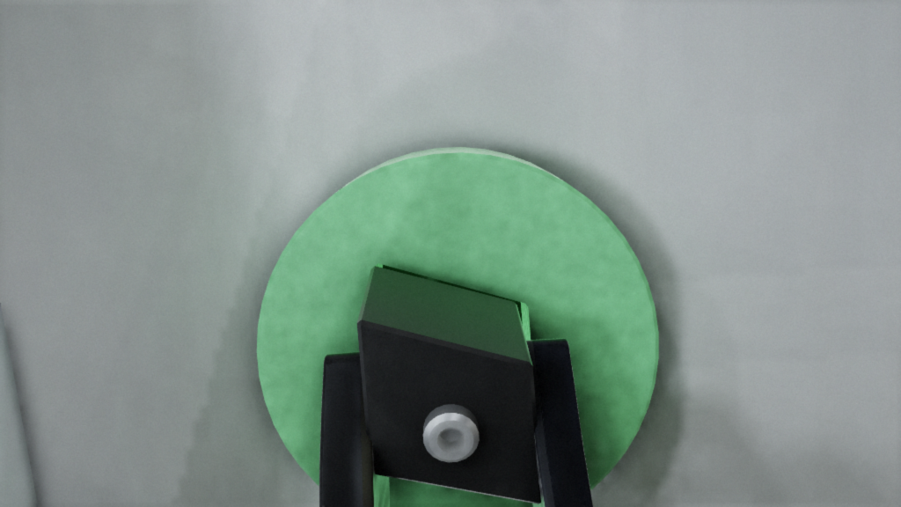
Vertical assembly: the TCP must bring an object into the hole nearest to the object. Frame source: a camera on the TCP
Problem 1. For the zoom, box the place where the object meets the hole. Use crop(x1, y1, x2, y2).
crop(180, 87, 600, 507)
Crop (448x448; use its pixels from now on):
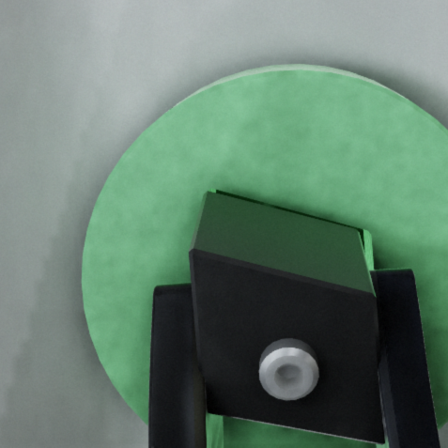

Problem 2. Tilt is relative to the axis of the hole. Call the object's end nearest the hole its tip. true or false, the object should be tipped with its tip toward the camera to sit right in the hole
false

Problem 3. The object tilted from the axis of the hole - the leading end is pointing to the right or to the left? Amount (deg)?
0°

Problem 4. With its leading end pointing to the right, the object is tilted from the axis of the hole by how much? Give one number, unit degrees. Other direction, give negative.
0

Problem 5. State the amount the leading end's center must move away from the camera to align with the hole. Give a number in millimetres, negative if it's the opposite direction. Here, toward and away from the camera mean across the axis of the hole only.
3

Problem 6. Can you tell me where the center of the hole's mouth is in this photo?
[296, 286]

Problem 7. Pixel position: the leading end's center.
[289, 276]

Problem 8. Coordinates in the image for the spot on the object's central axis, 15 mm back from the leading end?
[290, 319]

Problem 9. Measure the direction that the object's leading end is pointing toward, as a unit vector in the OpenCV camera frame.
[-0.01, -0.30, 0.95]

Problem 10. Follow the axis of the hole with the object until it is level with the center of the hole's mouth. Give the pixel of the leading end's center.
[289, 272]

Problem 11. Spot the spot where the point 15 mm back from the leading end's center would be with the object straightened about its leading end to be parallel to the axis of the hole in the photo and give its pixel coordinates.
[289, 307]
